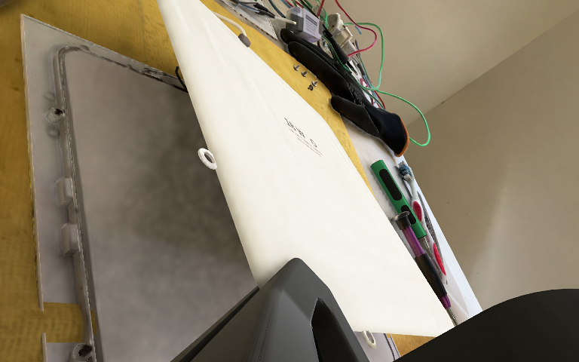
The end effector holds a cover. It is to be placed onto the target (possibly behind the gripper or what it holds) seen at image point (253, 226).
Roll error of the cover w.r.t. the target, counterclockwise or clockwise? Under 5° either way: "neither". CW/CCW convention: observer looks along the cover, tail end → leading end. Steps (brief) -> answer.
Across its leading end, its midline runs from [252, 54] to [416, 348]
Matched to the target, that would run from [241, 44] to [423, 347]
So it's rolled about 7° clockwise
Final answer: clockwise

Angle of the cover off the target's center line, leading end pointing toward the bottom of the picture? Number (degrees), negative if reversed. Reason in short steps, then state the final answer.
Leading end at [312, 161]
10 mm back along its center line: [326, 150]
If it were straight, that would be at [326, 151]
The difference has a component of 0.5 px toward the top of the picture
At about 1.87 px/mm, that's 0.5 / 1.87 = 0.3 mm
Its tail end leans asin(0.3 / 10) = 2° that way, so its leading end points toward the bottom of the picture
Final answer: 2

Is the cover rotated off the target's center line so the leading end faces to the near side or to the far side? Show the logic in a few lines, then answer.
If it were straight, the cover would be seen about 66° from end-on
It's seen about 78° from end-on
Its tail end leans 78 - 66 = 12° to the far side, so its leading end points to the near side
Final answer: near side

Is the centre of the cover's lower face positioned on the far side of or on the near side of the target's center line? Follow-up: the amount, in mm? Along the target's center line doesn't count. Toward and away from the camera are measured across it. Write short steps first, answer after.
Leading end at [312, 161], target at [253, 226]
Gap along the axis ≈ 45.8 mm
Pushed straight on, it lands at [255, 203]
Its miss has a component of 15.2 px to the far side
Scale that way ≈ 1.0 px/mm
Offset = 15.2 / 1.0 = 15.2 mm
Final answer: far side, 15.2 mm

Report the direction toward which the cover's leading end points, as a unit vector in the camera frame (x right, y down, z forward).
[-0.76, 0.59, 0.28]
